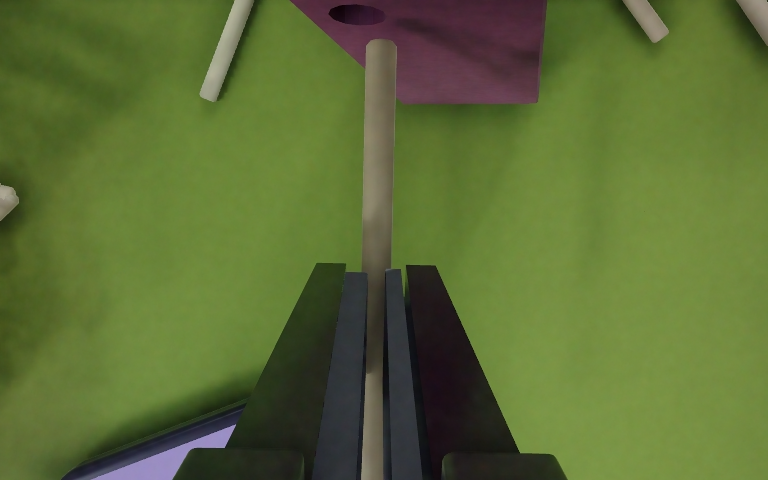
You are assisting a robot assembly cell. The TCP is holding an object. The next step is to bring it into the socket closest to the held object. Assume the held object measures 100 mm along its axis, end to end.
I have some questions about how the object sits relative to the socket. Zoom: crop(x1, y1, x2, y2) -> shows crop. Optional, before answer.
crop(210, 0, 540, 330)
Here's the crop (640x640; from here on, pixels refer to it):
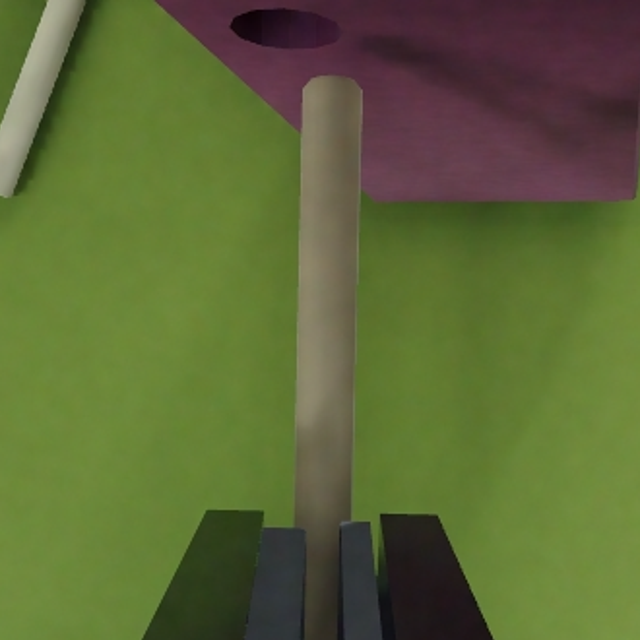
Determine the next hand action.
Shift the object 3.4 mm left and 1.7 mm away from the camera. Then guide it straight in.
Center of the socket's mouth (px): [286, 30]
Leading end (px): [332, 82]
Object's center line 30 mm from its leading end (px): [323, 508]
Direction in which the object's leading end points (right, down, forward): [0.02, -1.00, -0.06]
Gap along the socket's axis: 4.0 mm
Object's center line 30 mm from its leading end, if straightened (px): [313, 508]
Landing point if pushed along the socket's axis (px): [335, 24]
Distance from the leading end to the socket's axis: 3.8 mm
